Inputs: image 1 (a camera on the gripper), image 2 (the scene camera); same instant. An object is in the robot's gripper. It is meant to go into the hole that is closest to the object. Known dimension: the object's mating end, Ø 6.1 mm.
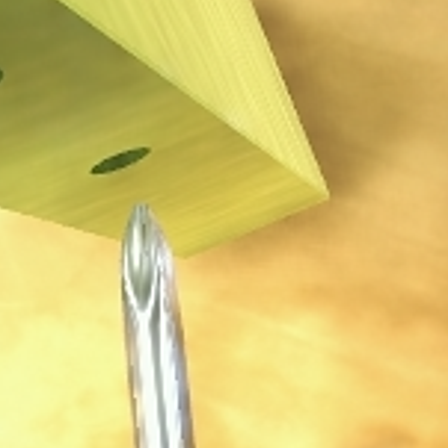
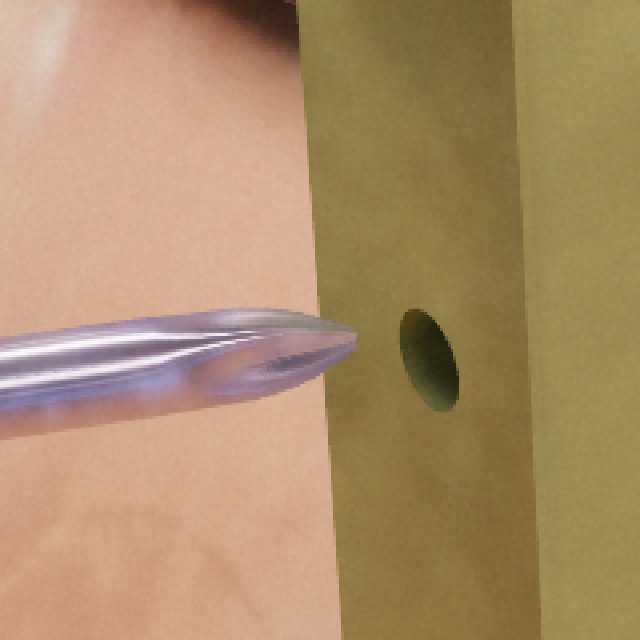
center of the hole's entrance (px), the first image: [120, 161]
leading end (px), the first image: [141, 204]
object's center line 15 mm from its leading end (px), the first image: [155, 348]
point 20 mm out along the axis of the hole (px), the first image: [187, 334]
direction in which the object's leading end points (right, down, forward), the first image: [-0.10, -0.99, 0.14]
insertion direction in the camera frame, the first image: [-0.35, -0.92, 0.14]
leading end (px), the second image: [353, 338]
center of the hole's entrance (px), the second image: [428, 361]
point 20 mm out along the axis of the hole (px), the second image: [152, 460]
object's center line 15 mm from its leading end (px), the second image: [116, 373]
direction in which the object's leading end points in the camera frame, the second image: [0.94, -0.11, 0.32]
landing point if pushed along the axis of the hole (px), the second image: [436, 308]
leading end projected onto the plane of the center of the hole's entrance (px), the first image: [120, 150]
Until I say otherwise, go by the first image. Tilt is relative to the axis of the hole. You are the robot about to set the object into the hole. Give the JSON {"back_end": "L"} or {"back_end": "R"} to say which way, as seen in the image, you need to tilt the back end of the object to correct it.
{"back_end": "R"}
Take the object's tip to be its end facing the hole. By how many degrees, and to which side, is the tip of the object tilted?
15° to the right
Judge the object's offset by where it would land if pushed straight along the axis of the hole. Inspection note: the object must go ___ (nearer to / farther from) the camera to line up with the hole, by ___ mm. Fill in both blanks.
Farther from, 4.4 mm
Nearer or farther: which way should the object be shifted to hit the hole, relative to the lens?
Farther
